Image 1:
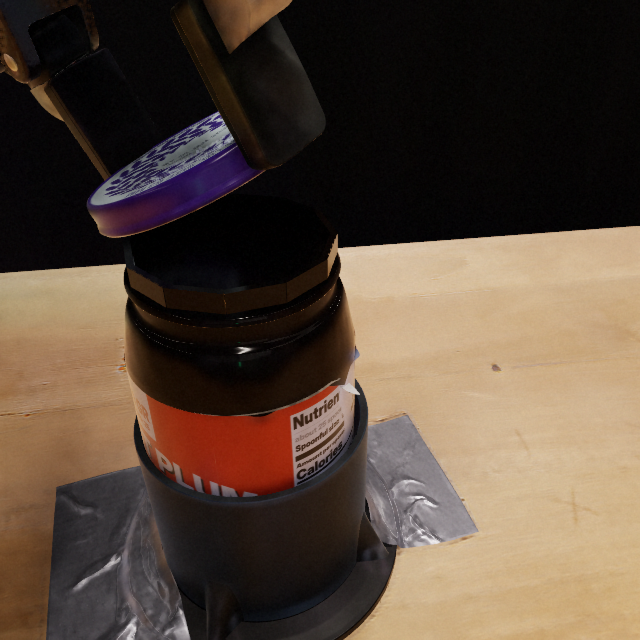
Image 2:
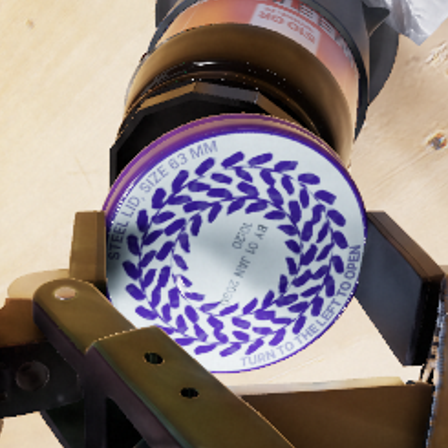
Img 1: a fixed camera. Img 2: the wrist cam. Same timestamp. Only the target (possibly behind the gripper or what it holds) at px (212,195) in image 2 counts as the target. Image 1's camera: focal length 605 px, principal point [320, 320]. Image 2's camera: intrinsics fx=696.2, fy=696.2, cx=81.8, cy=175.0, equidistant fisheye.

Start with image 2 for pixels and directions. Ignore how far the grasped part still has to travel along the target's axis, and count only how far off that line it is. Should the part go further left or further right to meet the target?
left
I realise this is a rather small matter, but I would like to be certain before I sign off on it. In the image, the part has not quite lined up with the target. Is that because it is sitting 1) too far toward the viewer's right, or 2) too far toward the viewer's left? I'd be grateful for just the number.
1
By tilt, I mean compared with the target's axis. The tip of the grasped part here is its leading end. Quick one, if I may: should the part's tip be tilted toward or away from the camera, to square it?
Toward
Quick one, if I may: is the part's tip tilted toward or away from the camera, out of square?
Away
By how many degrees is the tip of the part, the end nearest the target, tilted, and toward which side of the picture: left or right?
17.3° to the left
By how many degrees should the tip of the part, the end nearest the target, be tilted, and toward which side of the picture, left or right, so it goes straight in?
17.3° to the right
